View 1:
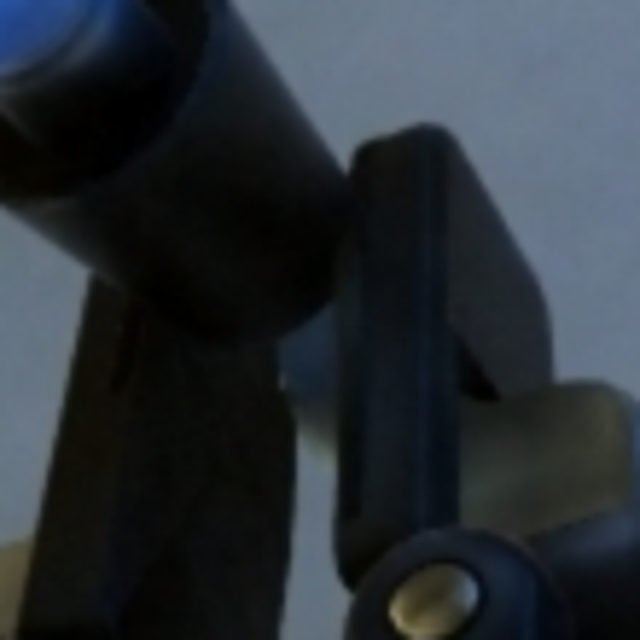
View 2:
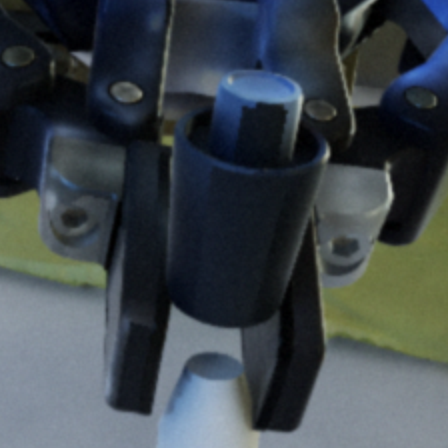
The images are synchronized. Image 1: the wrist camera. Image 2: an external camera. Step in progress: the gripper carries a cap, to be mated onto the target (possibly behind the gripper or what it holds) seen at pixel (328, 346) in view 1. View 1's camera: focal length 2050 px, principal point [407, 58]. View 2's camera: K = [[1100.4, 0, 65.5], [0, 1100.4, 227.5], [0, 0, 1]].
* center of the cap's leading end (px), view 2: [222, 295]
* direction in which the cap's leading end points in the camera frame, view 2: [-0.08, 0.85, 0.51]

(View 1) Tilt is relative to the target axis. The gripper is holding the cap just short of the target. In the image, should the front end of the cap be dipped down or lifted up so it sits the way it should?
up

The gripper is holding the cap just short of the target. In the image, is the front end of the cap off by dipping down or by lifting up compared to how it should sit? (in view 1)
down

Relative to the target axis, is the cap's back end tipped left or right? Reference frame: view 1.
left

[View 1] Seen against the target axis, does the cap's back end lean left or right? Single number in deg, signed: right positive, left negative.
-4
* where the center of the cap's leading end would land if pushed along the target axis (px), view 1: [326, 307]
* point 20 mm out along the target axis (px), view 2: [227, 234]
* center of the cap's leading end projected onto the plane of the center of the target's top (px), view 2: [214, 376]
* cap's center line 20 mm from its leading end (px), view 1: [113, 97]

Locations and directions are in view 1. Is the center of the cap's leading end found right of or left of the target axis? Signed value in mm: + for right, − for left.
-0.2

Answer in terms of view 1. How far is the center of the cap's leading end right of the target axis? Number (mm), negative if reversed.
-0.2
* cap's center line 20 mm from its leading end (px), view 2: [246, 163]
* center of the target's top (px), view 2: [214, 366]

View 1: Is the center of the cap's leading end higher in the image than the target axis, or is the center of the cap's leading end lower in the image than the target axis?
higher
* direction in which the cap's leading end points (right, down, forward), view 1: [0.39, 0.53, 0.76]
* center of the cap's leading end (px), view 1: [260, 248]
